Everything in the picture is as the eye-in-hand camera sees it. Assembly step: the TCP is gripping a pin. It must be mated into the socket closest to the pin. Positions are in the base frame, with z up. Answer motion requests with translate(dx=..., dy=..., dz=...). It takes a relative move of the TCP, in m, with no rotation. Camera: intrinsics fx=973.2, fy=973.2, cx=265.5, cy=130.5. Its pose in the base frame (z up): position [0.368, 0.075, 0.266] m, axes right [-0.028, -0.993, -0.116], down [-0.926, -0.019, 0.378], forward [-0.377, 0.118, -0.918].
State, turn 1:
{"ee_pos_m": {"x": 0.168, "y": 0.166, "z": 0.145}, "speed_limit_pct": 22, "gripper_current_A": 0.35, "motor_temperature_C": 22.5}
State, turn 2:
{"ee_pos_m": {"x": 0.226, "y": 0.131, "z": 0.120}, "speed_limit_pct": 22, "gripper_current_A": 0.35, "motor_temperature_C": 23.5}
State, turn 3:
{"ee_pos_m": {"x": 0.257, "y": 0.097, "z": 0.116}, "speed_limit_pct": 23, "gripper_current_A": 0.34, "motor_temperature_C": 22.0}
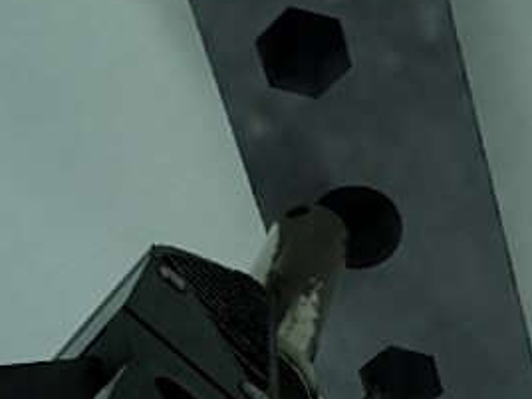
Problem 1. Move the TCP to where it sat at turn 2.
translate(dx=-0.031, dy=0.034, dz=0.004)
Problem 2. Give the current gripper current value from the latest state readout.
0.34 A
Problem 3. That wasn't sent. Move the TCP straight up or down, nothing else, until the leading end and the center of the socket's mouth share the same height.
translate(dx=0.000, dy=0.000, dz=-0.014)
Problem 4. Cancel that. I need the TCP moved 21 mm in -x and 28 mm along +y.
translate(dx=-0.021, dy=0.028, dz=0.000)
